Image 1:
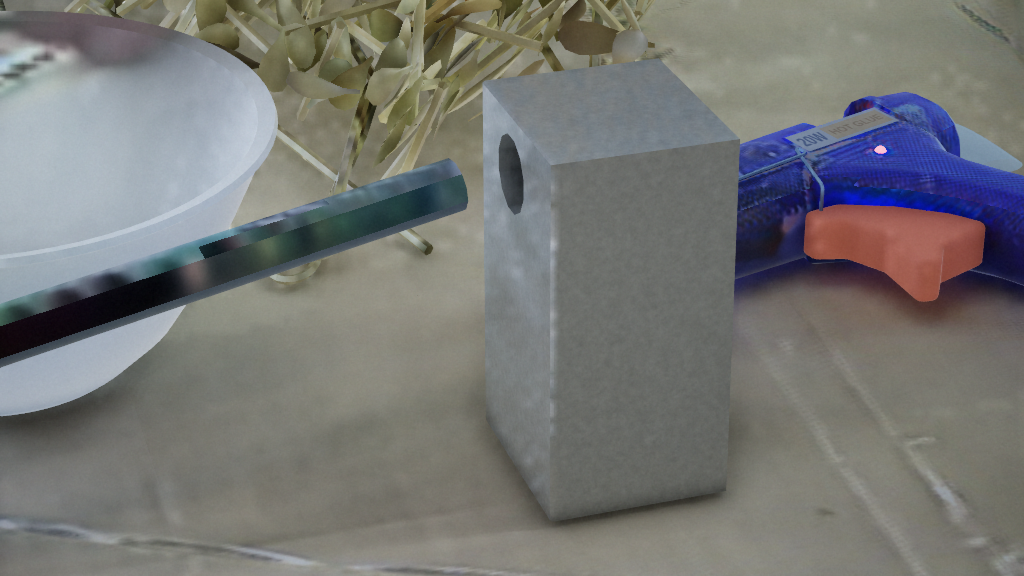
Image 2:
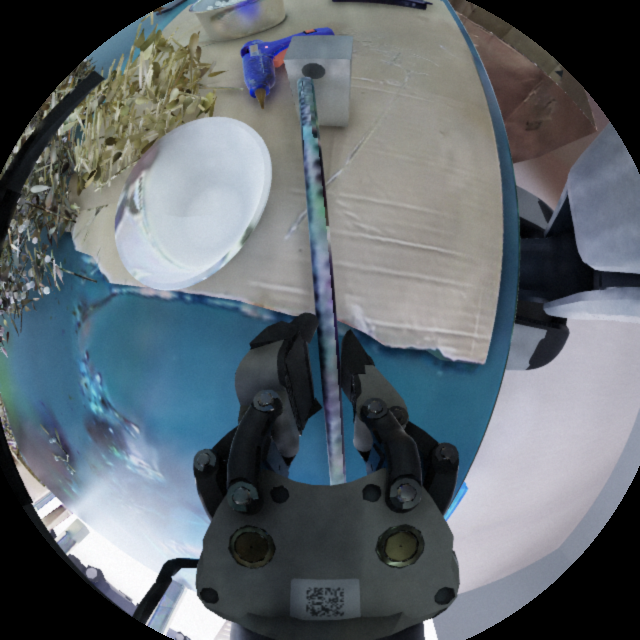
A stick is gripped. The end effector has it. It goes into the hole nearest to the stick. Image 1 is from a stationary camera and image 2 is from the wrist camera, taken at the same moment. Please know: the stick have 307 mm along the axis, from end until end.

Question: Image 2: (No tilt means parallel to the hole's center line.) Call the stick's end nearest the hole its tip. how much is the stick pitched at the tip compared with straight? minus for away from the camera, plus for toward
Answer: +3°
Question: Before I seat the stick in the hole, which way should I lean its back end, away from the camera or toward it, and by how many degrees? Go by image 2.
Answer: Toward the camera, by 3 degrees.
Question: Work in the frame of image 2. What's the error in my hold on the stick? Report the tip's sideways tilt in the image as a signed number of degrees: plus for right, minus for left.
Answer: -12°
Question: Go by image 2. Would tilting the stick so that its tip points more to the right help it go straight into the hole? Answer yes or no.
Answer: yes
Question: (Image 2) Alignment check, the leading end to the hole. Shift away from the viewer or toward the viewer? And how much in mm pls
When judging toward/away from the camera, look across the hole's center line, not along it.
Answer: Toward, 4 mm
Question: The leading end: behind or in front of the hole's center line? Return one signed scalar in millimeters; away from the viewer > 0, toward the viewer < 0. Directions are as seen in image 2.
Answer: 4
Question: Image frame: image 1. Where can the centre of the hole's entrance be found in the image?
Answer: [510, 174]
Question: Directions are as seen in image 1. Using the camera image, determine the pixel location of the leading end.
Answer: [454, 184]
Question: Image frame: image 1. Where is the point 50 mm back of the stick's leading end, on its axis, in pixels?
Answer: [206, 267]
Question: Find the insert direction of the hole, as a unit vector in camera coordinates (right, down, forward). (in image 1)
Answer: [0.95, -0.14, 0.27]
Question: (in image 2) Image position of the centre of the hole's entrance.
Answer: [313, 71]
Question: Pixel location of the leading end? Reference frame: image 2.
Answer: [305, 82]
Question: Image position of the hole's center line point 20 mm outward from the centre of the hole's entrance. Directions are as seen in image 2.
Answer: [309, 88]
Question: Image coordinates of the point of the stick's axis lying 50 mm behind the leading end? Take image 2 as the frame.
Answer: [310, 140]
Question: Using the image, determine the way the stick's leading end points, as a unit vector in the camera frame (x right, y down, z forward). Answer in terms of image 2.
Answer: [-0.08, -0.98, -0.18]
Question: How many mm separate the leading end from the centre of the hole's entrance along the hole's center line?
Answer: 10 mm
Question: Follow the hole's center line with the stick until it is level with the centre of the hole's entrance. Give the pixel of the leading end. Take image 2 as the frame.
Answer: [307, 74]
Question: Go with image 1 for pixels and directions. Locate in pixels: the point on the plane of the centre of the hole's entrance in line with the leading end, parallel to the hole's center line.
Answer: [504, 177]
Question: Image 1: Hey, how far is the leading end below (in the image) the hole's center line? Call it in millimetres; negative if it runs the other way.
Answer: 1
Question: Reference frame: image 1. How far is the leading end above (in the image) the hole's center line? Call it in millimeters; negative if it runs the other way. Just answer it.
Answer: -1
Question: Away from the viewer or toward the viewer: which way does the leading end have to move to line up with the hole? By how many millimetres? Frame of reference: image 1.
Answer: Toward, 5 mm
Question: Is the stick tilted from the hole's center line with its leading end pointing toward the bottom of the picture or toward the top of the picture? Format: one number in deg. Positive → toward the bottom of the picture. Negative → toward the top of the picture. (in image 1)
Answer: -10
